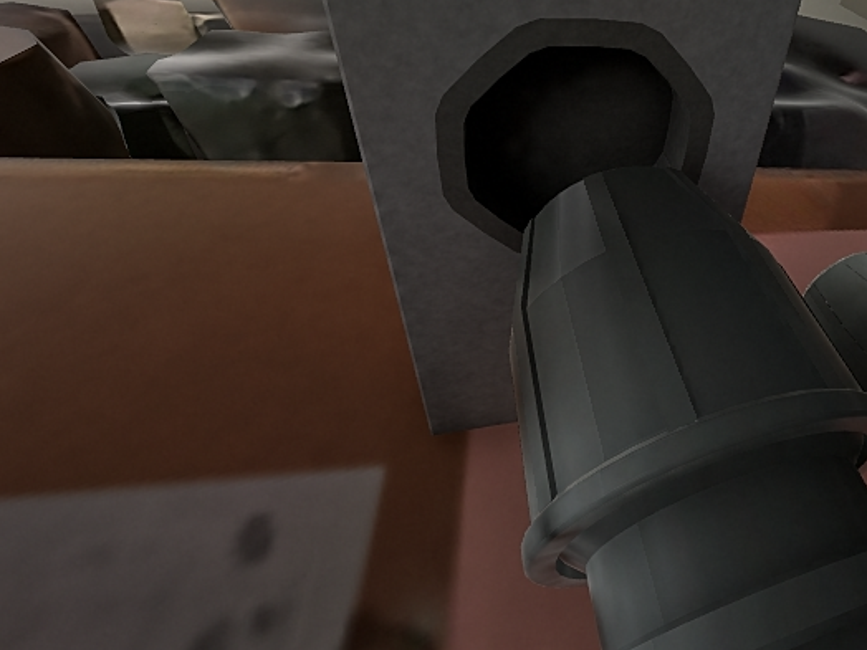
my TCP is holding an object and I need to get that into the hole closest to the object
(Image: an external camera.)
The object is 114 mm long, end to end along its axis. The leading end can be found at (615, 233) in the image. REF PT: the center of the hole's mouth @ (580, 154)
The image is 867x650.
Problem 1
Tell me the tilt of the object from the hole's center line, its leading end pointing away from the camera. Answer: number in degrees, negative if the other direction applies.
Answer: -8
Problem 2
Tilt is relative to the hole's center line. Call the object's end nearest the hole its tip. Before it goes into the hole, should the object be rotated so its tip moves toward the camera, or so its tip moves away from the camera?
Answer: It should be rotated so its tip moves away from the camera.
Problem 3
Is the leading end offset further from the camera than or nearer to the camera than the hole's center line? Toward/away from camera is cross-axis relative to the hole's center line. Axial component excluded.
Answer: further
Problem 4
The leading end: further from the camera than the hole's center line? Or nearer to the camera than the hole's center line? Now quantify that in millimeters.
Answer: further, 13 mm
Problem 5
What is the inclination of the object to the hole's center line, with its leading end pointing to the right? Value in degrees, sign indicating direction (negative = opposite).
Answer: -2
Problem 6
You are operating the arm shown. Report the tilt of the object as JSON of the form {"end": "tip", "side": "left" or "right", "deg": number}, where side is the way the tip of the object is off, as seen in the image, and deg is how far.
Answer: {"end": "tip", "side": "left", "deg": 2}
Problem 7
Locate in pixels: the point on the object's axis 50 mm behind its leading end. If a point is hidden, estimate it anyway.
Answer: (734, 551)
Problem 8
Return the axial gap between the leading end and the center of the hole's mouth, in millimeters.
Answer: 9 mm
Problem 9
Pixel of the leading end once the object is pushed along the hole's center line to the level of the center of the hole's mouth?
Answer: (606, 202)
